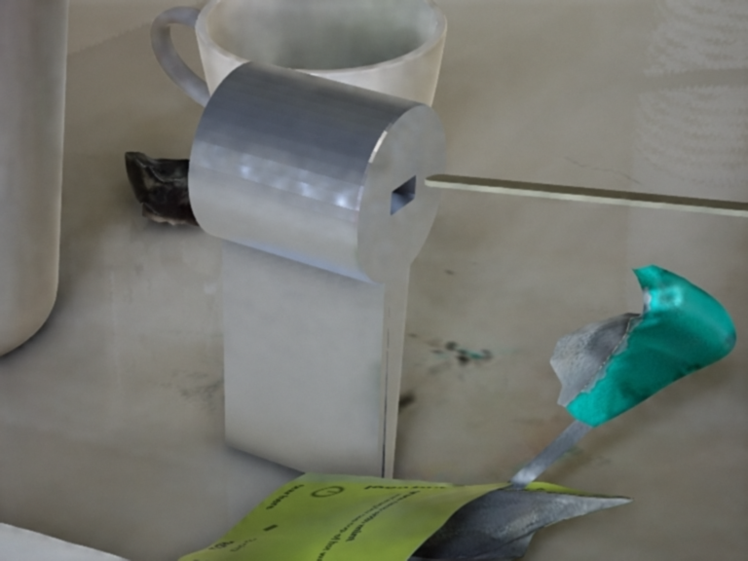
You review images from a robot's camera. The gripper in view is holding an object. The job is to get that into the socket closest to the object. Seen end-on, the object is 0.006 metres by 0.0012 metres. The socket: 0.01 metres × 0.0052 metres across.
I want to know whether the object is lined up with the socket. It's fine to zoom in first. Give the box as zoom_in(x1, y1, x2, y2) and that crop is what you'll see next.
zoom_in(330, 90, 560, 320)
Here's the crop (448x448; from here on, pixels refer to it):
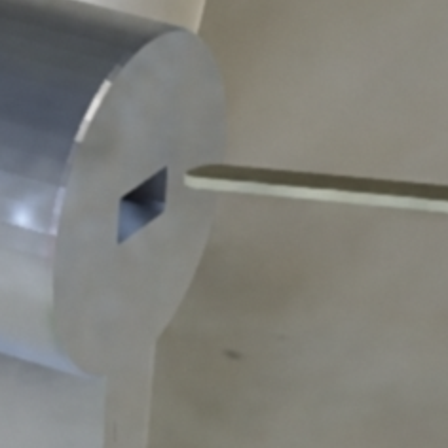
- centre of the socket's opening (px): (142,205)
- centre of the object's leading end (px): (191,174)
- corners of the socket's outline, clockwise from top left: (119,199), (167,165), (164,211), (116,245)
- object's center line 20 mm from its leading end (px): (371,191)
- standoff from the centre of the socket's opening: 5.6 mm
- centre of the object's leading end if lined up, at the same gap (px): (191,218)
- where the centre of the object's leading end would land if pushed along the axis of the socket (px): (142,161)
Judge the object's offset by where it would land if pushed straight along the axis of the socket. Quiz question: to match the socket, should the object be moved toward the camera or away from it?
Away from it
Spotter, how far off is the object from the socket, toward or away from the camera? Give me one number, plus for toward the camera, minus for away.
+2.9 mm
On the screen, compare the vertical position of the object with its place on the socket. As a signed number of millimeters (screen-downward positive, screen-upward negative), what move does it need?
+4.2 mm
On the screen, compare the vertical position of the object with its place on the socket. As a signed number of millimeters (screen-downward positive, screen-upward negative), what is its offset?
-4.2 mm
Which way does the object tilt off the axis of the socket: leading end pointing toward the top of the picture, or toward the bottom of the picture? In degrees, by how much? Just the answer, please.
down, 9°
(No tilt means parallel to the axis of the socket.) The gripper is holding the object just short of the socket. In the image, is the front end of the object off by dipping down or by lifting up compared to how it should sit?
down
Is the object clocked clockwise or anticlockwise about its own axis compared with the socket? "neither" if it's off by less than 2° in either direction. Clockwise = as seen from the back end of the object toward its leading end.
clockwise
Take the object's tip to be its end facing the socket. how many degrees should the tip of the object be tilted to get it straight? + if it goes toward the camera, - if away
+6°
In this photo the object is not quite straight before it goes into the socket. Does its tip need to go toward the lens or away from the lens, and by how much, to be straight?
Toward the lens, 6°
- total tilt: 10°
